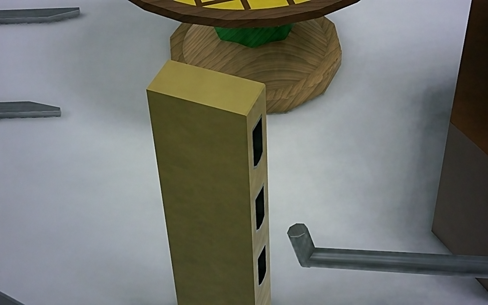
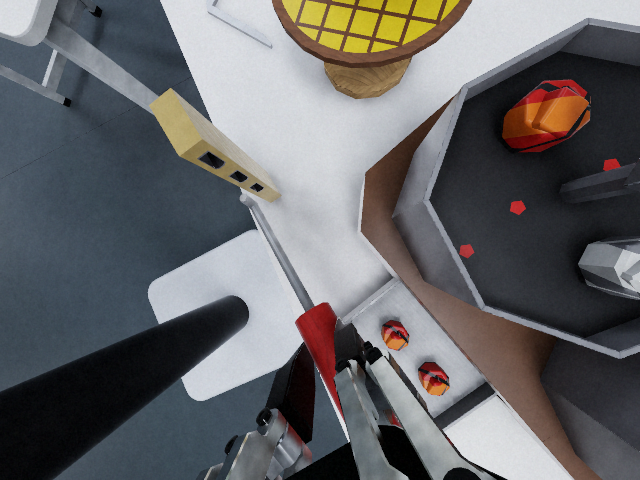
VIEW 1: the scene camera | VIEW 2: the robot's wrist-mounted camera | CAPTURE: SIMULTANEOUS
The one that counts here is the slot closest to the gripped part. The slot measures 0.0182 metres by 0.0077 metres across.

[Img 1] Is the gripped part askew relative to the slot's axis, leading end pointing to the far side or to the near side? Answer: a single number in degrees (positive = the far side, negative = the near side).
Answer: 12

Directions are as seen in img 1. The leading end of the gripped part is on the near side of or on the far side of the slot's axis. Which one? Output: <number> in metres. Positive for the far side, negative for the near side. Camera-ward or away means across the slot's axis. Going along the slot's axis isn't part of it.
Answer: 0.002

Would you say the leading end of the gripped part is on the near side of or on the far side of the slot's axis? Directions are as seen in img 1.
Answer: Far side

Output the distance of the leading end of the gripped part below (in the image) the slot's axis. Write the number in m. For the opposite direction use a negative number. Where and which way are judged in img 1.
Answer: 0.009

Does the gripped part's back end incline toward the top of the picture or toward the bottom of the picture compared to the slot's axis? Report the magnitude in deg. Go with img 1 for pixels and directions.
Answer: Up, 13°

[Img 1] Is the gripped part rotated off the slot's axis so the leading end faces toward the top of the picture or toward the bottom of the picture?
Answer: Down
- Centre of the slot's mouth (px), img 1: (260, 209)
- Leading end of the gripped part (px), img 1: (294, 246)
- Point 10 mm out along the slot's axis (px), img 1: (285, 217)
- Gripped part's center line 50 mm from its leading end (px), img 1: (430, 253)
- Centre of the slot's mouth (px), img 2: (239, 177)
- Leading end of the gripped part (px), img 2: (248, 199)
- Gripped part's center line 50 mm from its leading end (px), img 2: (273, 246)
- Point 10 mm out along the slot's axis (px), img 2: (245, 187)
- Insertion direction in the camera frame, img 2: [-0.53, -0.84, 0.09]
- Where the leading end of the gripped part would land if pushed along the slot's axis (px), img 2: (238, 183)
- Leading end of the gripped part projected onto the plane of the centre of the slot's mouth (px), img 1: (254, 234)

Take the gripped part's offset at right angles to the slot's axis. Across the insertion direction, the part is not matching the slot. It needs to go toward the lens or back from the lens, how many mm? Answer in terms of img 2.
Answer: Toward the lens, 9 mm.

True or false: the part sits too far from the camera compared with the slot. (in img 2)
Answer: True
